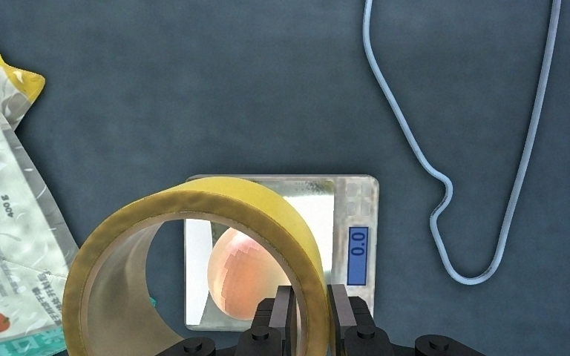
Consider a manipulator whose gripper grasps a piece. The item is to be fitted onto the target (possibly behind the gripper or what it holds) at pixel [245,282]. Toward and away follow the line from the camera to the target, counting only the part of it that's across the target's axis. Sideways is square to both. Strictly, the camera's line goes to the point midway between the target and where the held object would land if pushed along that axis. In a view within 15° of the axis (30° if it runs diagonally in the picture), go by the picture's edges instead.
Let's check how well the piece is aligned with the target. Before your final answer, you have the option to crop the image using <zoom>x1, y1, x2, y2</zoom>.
<zoom>90, 76, 370, 356</zoom>
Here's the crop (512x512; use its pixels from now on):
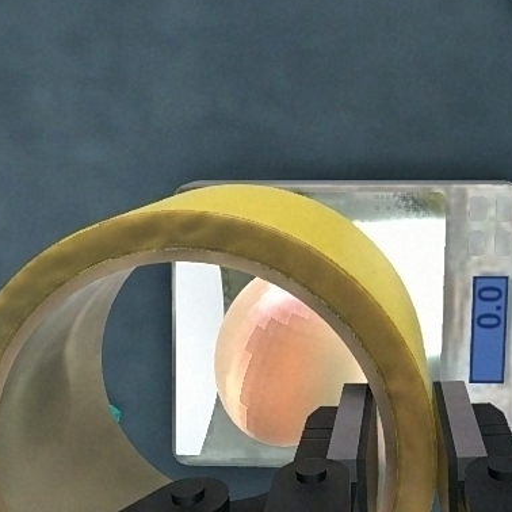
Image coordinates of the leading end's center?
(243, 365)
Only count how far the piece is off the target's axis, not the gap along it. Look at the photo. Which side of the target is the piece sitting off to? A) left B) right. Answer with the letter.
A
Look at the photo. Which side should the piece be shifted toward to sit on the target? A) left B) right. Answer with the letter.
B
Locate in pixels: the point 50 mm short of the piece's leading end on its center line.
(190, 451)
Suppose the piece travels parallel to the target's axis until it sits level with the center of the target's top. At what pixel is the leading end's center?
(245, 360)
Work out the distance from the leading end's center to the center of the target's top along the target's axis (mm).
4 mm
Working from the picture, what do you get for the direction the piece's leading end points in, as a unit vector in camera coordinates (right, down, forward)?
[0.06, -0.10, 0.99]
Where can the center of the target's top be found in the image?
(284, 377)
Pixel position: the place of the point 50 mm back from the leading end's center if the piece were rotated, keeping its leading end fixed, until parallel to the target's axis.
(192, 449)
